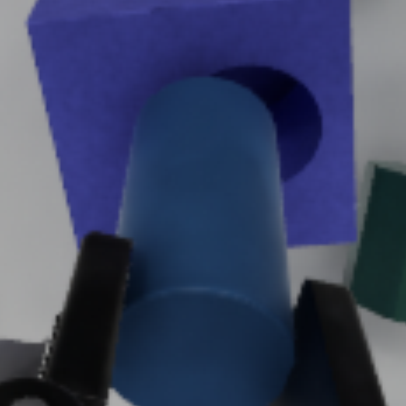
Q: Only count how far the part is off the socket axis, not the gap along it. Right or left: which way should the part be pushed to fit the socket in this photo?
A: It should be pushed to the right.
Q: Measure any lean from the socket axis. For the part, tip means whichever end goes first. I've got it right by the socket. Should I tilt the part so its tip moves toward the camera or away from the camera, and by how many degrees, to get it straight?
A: Tip away from the camera, 3°
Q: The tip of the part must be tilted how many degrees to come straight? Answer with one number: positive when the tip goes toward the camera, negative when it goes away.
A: -3°
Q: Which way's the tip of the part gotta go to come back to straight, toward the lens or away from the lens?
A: Away
